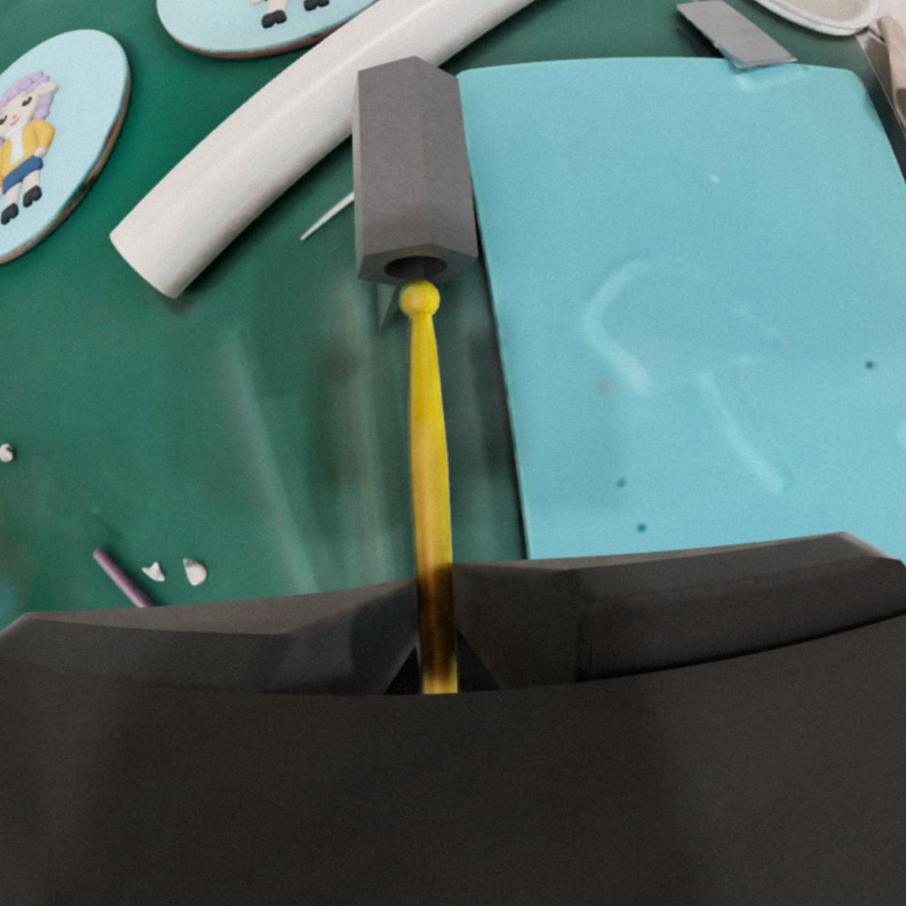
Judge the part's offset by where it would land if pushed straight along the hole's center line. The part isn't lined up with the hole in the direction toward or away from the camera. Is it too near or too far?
Too far

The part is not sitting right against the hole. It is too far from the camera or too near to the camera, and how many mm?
Too far from the camera, by 1.6 mm.

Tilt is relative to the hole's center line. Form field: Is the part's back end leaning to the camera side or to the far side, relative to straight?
The back end leans 2.6° to the far side.

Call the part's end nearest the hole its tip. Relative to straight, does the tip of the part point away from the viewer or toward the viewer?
toward

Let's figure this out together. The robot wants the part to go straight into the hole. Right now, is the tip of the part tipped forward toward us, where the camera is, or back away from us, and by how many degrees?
Forward toward us, 2.6 degrees.
